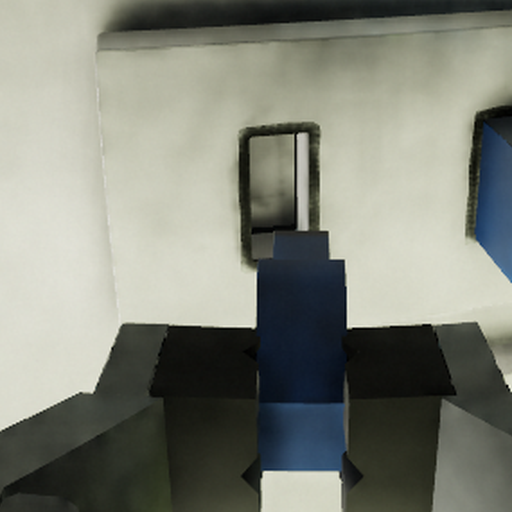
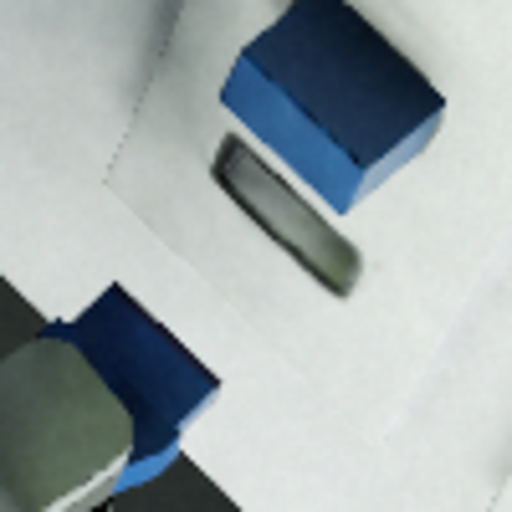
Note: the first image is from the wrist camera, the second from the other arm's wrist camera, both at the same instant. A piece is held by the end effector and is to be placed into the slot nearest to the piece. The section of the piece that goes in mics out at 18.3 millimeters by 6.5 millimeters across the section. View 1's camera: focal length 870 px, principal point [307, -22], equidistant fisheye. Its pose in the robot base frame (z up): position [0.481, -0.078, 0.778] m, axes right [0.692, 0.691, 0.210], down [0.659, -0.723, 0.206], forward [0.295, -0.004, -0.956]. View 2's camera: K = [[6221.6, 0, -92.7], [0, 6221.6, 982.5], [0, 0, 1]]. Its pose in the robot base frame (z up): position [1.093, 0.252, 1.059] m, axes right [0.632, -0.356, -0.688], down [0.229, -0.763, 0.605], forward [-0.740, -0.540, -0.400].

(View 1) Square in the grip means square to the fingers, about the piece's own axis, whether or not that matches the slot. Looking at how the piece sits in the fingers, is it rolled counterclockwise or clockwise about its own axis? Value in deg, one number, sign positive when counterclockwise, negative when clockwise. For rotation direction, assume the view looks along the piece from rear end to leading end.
0

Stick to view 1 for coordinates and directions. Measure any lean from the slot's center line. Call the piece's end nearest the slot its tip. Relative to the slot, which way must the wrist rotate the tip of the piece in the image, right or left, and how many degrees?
Left, 11 degrees

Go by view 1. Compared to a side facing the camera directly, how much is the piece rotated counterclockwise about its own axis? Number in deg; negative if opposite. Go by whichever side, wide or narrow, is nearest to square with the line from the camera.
-1

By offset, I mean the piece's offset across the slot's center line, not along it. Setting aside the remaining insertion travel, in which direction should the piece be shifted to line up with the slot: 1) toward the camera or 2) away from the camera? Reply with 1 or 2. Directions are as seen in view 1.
1

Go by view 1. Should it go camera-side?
Yes.
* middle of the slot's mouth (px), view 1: [280, 199]
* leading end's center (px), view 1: [300, 293]
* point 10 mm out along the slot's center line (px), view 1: [293, 231]
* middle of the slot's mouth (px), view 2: [286, 217]
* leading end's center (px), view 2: [166, 339]
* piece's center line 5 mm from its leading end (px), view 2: [138, 366]
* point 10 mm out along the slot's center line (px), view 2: [232, 262]
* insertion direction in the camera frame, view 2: [0.69, -0.60, 0.40]
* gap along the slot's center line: 23.0 mm
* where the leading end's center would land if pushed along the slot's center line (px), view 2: [292, 233]
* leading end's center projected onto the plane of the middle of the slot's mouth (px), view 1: [268, 210]

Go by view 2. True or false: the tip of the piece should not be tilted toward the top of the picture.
True
